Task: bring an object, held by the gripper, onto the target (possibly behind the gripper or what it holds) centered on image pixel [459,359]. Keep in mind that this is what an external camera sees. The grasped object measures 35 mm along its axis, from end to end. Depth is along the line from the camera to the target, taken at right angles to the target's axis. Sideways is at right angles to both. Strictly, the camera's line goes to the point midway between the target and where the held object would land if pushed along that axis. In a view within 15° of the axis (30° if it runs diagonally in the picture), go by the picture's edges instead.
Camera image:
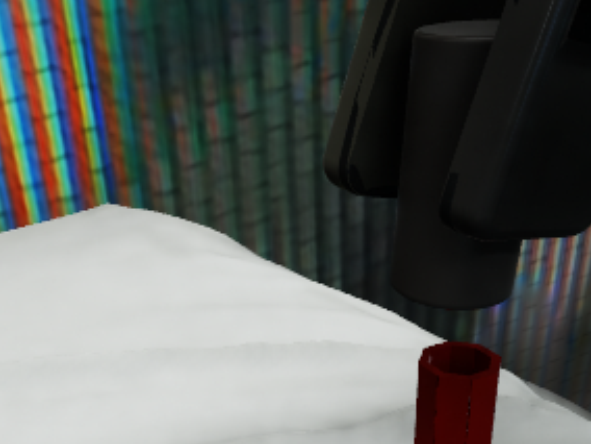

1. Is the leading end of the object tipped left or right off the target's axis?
left
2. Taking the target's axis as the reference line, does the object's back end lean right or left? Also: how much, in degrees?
right, 3°
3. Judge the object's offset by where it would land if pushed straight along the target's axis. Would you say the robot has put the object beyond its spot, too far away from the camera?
No
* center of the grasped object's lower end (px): [449, 284]
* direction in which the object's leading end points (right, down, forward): [0.06, 0.87, 0.49]
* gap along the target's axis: 1.52 cm
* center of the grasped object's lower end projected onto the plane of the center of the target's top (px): [443, 374]
